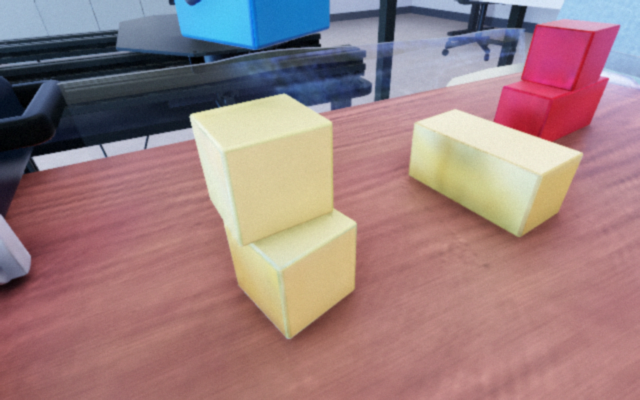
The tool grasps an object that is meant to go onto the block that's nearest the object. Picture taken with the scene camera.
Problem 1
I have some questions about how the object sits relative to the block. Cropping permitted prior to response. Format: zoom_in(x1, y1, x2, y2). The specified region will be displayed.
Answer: zoom_in(130, 0, 360, 230)
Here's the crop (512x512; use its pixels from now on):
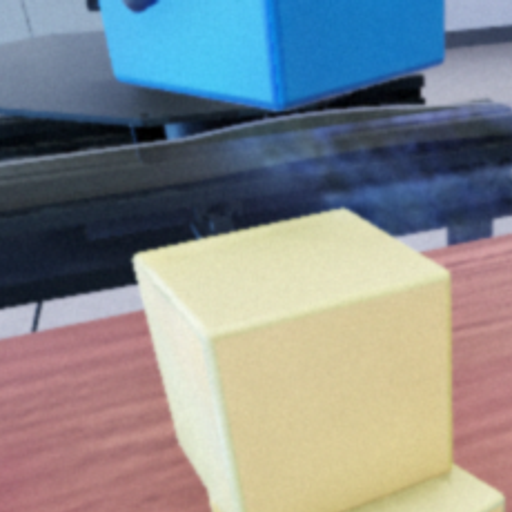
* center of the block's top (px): [286, 260]
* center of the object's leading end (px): [283, 73]
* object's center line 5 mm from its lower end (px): [278, 28]
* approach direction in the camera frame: [0.03, 0.82, 0.57]
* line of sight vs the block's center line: 69°
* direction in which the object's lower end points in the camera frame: [0.01, 0.81, 0.59]
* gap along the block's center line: 18 mm
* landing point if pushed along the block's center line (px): [301, 221]
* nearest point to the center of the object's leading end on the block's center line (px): [263, 97]
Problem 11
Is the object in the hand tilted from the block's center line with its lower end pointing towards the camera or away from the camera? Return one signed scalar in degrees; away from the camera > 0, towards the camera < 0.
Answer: 2
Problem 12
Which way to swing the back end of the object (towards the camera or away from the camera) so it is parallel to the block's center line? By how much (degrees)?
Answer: 2° away
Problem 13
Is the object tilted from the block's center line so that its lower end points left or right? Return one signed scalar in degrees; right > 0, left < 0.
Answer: -1
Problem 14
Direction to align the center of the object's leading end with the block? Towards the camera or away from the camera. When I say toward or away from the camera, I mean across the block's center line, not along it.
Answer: towards
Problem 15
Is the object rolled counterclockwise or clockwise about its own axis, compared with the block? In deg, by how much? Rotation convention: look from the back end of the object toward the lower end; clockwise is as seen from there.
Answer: 22° counterclockwise
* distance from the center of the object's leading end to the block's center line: 14 mm
